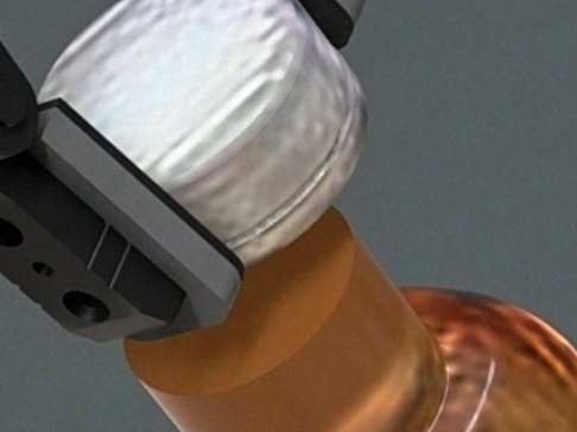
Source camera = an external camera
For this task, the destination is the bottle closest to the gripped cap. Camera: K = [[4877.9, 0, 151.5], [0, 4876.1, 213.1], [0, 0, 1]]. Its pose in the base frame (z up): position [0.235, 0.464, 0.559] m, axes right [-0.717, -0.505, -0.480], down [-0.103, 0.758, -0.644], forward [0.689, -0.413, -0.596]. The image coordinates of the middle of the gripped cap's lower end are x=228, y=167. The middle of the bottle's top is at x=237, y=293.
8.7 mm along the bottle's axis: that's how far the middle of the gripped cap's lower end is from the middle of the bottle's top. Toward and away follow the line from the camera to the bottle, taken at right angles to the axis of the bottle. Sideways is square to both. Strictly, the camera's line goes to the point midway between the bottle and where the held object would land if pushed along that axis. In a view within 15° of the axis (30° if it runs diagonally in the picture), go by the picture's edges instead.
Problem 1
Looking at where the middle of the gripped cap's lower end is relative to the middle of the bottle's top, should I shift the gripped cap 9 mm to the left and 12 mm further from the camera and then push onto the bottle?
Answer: Not yet. That move goes the wrong way. Shift the gripped cap 9 mm to the left and 12 mm nearer to the camera. Then guide it straight on.
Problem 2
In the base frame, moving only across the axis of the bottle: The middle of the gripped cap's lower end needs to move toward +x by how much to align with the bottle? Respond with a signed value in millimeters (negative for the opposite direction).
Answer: -5
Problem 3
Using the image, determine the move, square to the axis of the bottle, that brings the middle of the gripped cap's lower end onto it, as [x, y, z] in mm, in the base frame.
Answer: [-5.2, 13.5, 0.0]
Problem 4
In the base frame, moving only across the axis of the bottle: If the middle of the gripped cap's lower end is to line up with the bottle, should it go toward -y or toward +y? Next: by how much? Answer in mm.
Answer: +y, 14 mm
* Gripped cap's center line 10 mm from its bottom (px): x=193, y=117
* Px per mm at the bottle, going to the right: 7.7
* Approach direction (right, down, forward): [0.48, 0.64, 0.60]
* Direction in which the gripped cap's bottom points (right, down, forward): [0.46, 0.63, 0.62]
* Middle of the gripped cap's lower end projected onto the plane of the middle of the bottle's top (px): x=259, y=210
